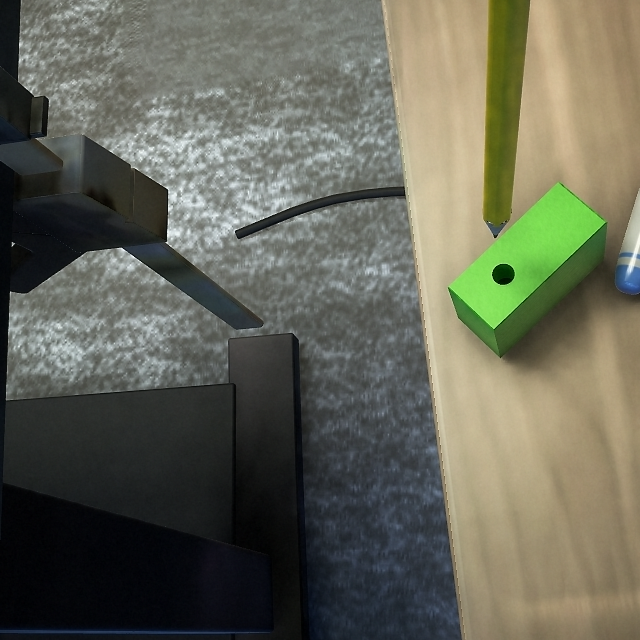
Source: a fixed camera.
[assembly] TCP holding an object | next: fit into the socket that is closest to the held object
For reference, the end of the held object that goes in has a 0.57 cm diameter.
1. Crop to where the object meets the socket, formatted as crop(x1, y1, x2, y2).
crop(430, 150, 580, 300)
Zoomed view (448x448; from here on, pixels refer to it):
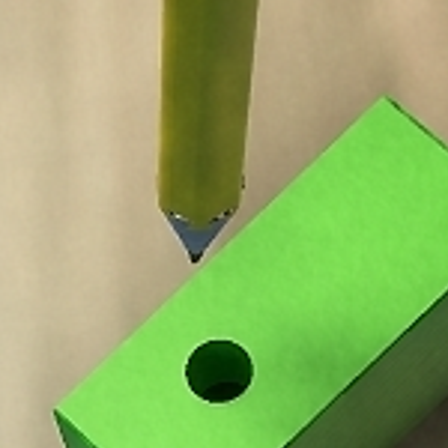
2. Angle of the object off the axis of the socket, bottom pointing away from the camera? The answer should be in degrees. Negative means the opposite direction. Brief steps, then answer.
If it were straight, the object would be seen about 22° from end-on
It's seen about 22° from end-on
Its tail end leans 22 - 22 = 0°
Final answer: 0
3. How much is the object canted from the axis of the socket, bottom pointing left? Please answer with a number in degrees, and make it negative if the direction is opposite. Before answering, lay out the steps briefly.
Bottom at [195, 260]
30 mm back along its center line: [203, 120]
If it were straight, that would be at [170, 126]
The difference has a component of 33.4 px right
At about 12.54 px/mm, that's 33.4 / 12.54 = 2.7 mm
Its tail end leans asin(2.7 / 30) = 5° that way, so its bottom points left
Final answer: 5
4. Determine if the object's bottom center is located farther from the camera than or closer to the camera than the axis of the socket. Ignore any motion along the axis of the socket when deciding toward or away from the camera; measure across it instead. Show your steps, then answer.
Bottom at [195, 260], socket at [219, 371]
Gap along the axis ≈ 14.2 mm
Pushed straight in, it lands at [205, 315]
Its miss has a component of 57.6 px farther from the camera
Scale that way ≈ 9.95 px/mm
Offset = 57.6 / 9.95 = 5.8 mm
Final answer: Farther
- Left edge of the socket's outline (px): [185, 377]
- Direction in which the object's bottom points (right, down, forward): [0.14, 0.30, 0.94]
